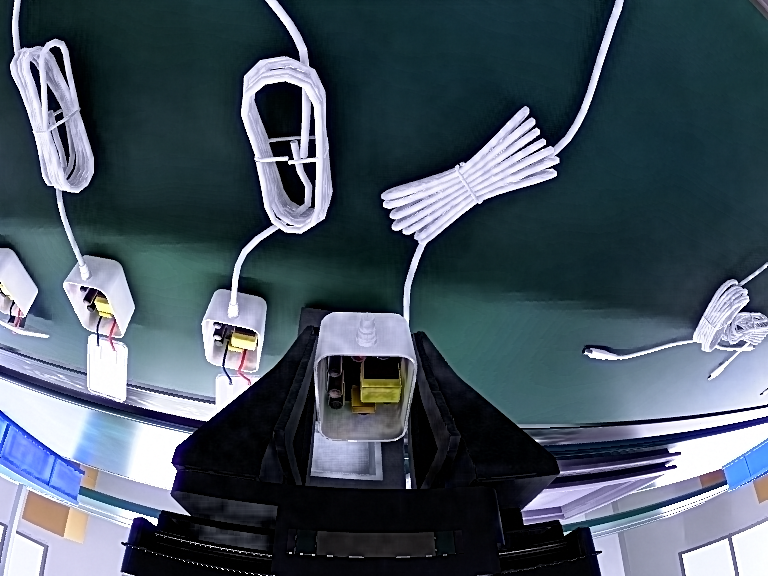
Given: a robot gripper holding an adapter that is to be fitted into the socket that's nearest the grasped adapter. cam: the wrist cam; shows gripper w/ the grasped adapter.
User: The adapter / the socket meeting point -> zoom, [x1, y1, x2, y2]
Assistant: [230, 260, 500, 530]
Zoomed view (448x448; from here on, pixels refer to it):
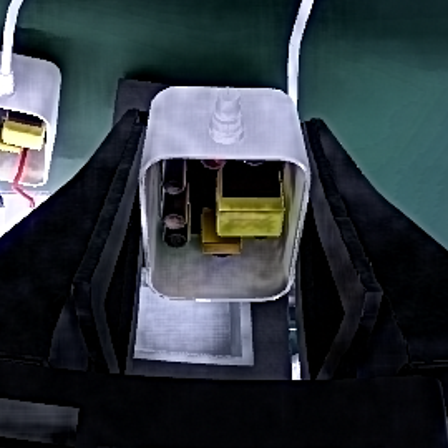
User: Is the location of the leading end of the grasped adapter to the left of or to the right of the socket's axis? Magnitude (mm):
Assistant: Right, 4.2 mm
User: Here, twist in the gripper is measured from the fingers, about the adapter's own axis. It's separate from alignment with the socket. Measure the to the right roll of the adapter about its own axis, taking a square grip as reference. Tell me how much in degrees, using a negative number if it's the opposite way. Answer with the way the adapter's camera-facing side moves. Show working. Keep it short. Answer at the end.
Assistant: Across its leading end, its midline runs from (162,262) to (274,263)
Square in the fingers, that would run from (162,261) to (274,264)
So it's rolled about 1° to the right
Final answer: 1
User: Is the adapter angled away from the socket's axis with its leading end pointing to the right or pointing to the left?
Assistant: Right
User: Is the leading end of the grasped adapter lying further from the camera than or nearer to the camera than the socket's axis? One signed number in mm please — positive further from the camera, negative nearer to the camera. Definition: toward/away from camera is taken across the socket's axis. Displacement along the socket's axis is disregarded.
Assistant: 6.5
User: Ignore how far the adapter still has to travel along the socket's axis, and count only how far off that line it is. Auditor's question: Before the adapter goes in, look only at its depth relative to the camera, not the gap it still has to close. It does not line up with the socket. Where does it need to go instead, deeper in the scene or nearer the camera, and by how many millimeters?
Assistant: Nearer the camera, 6.5 mm
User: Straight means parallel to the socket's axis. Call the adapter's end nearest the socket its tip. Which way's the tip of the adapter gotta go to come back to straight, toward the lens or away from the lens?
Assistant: Away
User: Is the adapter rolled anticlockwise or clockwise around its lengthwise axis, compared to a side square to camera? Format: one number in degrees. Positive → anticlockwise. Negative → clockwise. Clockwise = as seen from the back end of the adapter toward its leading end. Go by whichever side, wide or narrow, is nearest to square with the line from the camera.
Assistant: 3
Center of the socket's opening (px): (180,311)
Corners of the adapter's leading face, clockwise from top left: (164,227), (270,229), (278,301), (160,300)
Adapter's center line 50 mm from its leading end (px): (226,110)
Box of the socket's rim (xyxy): [115, 265, 241, 357]
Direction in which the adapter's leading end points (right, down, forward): [-0.07, 0.84, 0.53]
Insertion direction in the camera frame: [-0.22, 0.67, 0.70]
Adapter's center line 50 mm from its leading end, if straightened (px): (264,158)
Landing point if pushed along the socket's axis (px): (202,298)
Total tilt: 16°
